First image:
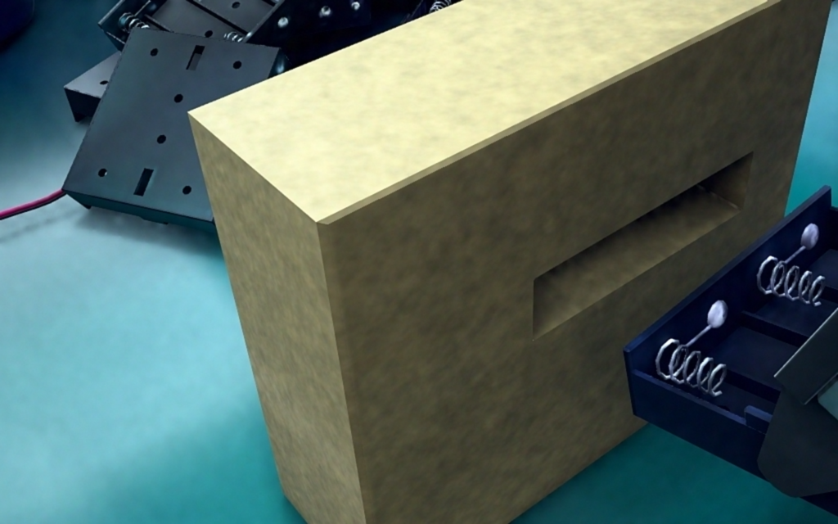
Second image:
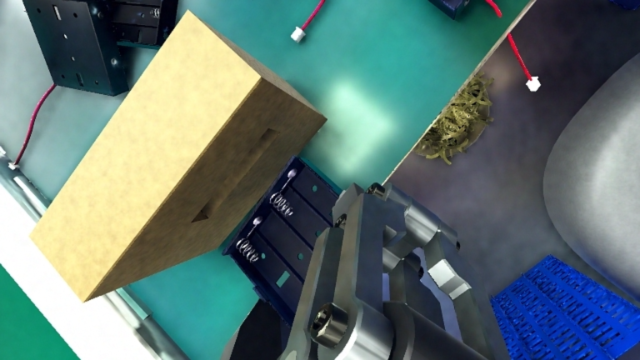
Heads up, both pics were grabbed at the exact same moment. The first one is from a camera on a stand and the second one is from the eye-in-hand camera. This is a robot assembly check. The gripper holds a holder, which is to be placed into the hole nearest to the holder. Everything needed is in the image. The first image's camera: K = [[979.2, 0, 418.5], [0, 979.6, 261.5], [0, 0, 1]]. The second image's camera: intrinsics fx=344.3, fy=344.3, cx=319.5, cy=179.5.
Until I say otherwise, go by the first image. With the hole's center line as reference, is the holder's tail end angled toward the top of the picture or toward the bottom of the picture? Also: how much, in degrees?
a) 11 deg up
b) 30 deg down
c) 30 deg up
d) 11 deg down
a
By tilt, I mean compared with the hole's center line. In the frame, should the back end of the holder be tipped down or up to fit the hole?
down
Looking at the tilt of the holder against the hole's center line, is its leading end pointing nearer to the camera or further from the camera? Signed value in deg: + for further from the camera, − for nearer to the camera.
7
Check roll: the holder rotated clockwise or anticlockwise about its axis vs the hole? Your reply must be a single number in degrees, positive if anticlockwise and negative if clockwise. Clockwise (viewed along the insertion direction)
2
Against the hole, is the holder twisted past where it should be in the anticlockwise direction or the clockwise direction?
anticlockwise
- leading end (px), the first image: (730, 292)
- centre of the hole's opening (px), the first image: (647, 241)
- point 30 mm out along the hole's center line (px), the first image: (769, 317)
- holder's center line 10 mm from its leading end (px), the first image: (777, 308)
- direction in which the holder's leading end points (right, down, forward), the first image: [-0.62, -0.28, 0.73]
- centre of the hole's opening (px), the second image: (236, 176)
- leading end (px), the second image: (263, 205)
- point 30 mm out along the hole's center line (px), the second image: (276, 217)
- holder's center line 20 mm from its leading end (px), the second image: (289, 232)
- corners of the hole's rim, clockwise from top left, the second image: (268, 128), (280, 131), (208, 218), (190, 223)
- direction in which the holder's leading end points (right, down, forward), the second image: [-0.68, -0.62, 0.39]
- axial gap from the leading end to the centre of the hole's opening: 21.1 mm
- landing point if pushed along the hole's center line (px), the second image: (235, 177)
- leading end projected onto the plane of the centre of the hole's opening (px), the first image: (647, 240)
